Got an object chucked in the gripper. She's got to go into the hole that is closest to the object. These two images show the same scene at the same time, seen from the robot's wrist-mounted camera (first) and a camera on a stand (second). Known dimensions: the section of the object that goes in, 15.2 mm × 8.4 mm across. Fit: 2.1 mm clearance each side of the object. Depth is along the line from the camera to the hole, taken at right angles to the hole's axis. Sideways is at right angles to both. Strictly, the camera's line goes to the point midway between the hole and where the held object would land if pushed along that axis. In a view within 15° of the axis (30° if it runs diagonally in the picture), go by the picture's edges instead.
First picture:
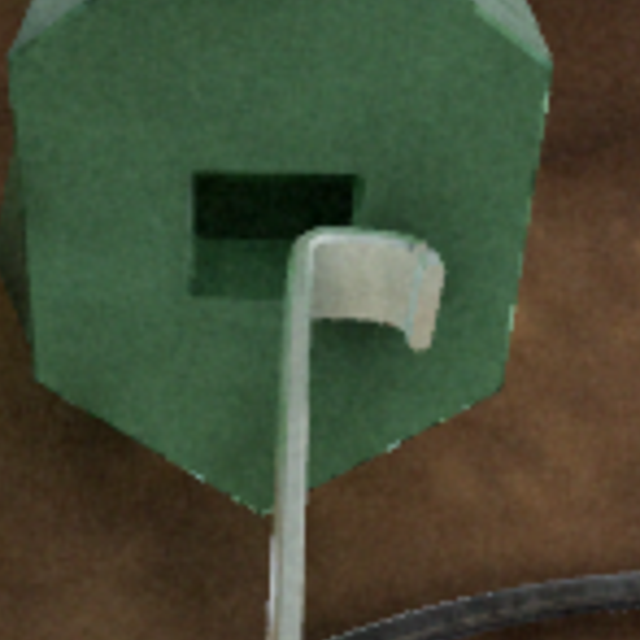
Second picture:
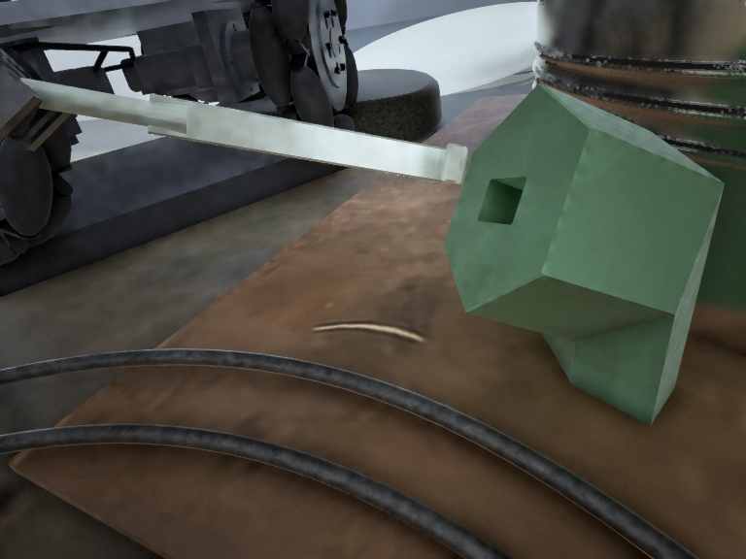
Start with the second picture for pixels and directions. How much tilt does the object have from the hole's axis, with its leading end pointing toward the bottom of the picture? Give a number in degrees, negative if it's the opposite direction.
-8.7
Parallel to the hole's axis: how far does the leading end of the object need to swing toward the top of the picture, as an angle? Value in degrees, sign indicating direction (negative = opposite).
-8.7
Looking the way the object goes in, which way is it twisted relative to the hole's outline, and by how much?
Clockwise, 3.3°
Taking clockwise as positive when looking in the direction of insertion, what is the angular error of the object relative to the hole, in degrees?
3.3°
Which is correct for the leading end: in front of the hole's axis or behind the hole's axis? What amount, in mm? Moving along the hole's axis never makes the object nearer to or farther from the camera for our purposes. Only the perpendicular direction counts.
in front, 8.3 mm
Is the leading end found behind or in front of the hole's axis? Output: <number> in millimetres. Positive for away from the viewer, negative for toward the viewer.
-8.3
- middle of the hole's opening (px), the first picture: (272, 237)
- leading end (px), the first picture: (360, 270)
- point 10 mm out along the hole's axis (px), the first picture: (271, 271)
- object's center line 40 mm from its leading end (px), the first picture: (362, 519)
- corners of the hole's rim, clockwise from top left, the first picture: (185, 171), (365, 174), (355, 300), (185, 297)
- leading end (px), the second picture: (459, 166)
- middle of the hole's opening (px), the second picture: (500, 200)
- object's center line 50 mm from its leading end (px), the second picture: (248, 129)
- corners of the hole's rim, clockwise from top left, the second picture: (490, 179), (527, 176), (511, 225), (476, 220)
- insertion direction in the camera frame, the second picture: [0.93, 0.25, 0.28]
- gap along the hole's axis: 18.0 mm
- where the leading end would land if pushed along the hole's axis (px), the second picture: (521, 189)
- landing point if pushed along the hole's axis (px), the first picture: (355, 207)
